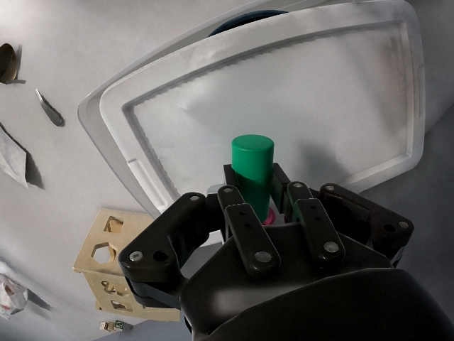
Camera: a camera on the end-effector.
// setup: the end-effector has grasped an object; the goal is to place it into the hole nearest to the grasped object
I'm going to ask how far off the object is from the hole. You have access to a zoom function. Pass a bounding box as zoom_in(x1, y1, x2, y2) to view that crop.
zoom_in(190, 130, 320, 260)
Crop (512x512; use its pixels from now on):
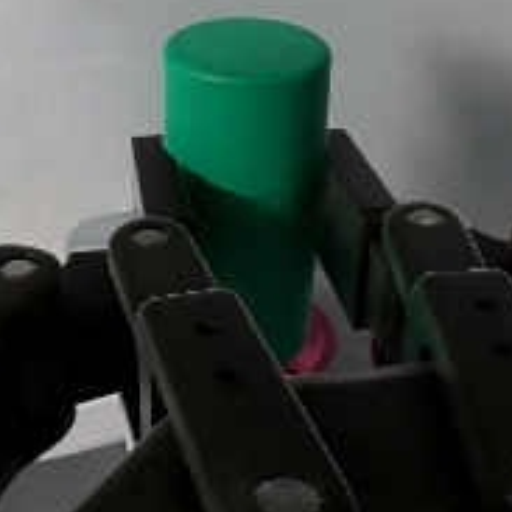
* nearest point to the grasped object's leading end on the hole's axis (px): (248, 330)
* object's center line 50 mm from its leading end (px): (246, 105)
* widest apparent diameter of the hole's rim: 149 px
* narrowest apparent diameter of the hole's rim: 101 px
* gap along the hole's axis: 2.8 mm
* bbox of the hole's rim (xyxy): [174, 293, 322, 394]
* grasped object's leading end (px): (237, 331)
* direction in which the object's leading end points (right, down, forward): [0.02, 0.88, 0.48]
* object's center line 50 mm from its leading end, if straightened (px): (223, 112)
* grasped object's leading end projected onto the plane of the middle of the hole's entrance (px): (237, 341)
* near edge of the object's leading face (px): (239, 379)

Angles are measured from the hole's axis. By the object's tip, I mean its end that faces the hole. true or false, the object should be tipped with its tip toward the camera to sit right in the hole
false

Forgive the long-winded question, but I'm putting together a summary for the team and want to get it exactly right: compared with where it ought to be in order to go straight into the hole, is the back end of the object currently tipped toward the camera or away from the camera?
Away

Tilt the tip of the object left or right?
Right

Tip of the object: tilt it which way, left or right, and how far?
4.5° to the right
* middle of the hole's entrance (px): (248, 340)
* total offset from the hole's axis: 2.2 mm
